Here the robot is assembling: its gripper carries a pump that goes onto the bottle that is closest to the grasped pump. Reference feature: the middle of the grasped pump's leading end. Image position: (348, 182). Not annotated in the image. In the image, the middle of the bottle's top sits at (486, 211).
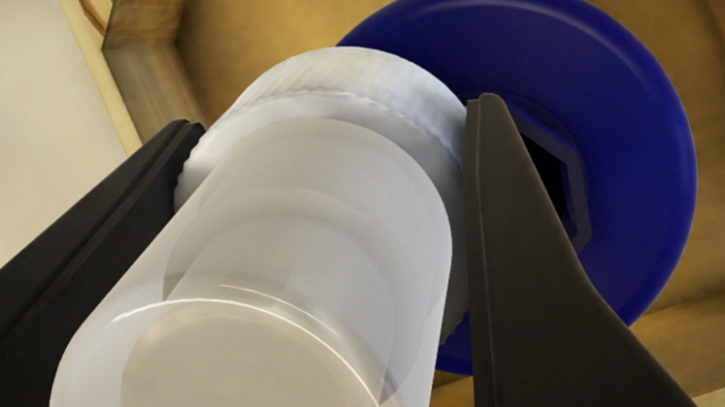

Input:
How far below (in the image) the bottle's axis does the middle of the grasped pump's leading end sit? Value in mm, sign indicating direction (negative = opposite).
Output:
-4
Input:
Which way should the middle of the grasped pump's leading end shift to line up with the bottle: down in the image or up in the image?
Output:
Down
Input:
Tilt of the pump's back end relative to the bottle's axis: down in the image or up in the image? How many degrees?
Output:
9° down
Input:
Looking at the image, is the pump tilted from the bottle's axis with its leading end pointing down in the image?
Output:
No
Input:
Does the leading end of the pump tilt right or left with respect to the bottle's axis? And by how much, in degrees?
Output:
2° right
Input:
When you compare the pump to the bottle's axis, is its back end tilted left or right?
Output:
Left
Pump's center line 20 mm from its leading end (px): (314, 257)
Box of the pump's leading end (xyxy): [214, 46, 490, 309]
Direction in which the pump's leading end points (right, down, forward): [0.22, -0.26, 0.94]
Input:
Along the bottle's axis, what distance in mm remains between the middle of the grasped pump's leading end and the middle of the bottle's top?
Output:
Unclear when looking along the axis: roughly 3 to 15 mm. A side view would help.
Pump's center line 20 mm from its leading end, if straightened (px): (322, 219)
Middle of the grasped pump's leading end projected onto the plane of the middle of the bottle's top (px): (358, 169)
